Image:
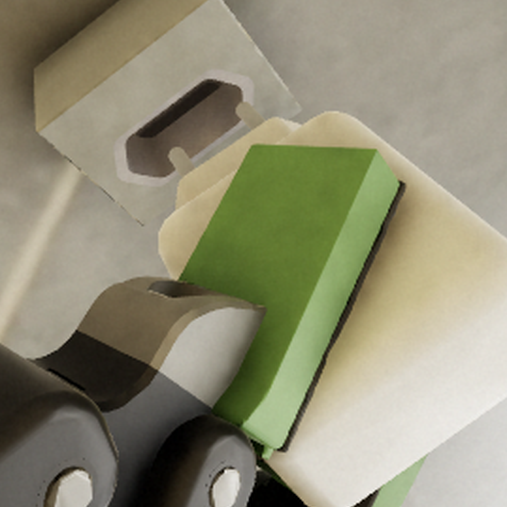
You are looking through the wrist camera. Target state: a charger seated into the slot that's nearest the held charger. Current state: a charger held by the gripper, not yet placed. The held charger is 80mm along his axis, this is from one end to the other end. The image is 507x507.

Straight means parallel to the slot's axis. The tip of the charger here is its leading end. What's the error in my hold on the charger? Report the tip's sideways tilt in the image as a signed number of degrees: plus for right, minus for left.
-7°
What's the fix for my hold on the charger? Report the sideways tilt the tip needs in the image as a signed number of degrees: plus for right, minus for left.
7°
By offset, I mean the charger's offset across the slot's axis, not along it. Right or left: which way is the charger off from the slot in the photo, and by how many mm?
Right, 5.4 mm
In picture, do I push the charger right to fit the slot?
No
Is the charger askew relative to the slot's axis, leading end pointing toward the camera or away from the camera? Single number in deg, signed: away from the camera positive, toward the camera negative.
+1
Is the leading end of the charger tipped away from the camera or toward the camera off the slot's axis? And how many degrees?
1 deg away
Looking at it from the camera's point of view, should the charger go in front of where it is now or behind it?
behind
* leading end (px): (210, 131)
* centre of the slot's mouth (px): (184, 130)
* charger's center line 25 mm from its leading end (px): (253, 187)
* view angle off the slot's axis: 33 deg
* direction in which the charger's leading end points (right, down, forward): [-0.35, -0.45, 0.82]
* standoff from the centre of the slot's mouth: 10.6 mm
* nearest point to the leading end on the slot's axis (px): (193, 153)
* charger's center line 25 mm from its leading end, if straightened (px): (239, 196)
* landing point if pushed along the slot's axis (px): (199, 109)
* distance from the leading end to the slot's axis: 6.5 mm
